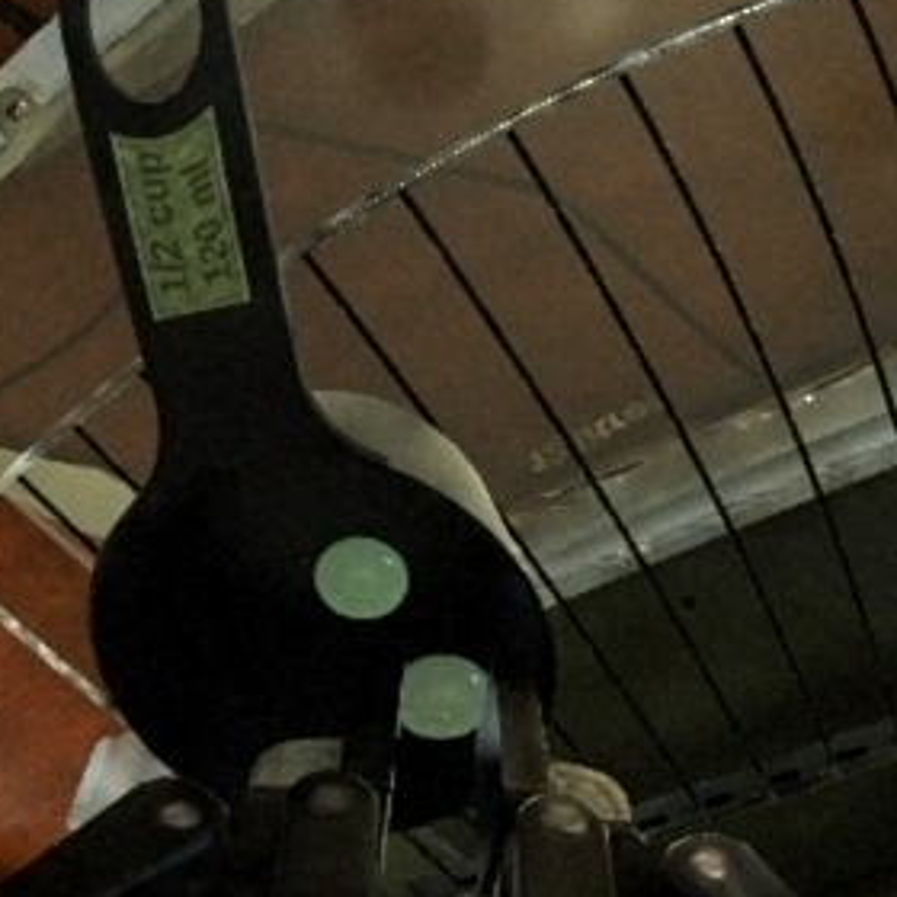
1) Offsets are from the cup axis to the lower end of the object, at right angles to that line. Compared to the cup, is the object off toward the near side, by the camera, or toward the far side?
Toward the near side, 4.9 mm.
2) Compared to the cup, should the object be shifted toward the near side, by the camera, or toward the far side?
Toward the far side, 4.9 mm.
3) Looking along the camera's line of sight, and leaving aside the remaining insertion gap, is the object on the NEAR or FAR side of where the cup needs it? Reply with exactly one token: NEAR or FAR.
NEAR
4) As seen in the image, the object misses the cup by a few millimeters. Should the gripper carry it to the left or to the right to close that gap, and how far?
To the left, 20.9 mm
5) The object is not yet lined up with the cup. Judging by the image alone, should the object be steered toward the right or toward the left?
Toward the left
